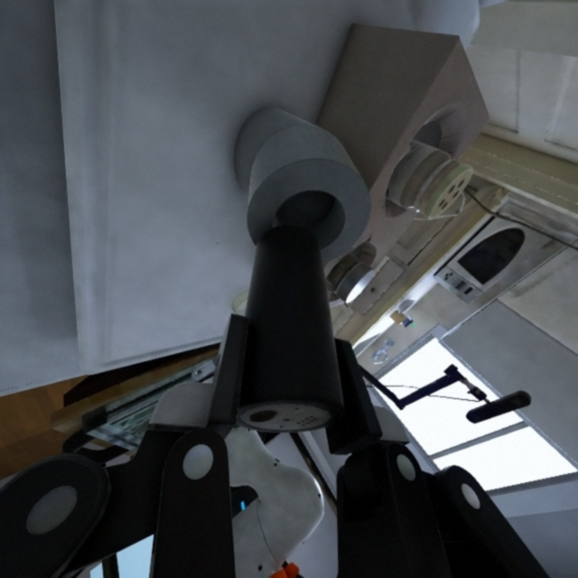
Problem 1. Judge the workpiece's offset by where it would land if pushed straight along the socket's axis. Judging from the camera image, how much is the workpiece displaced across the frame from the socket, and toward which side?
15.0 mm toward the left

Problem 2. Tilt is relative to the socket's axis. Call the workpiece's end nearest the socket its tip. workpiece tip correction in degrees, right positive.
-2

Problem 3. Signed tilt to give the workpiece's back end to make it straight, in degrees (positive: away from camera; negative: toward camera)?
+9°

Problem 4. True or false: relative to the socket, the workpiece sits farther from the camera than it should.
True

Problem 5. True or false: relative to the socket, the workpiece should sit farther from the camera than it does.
False
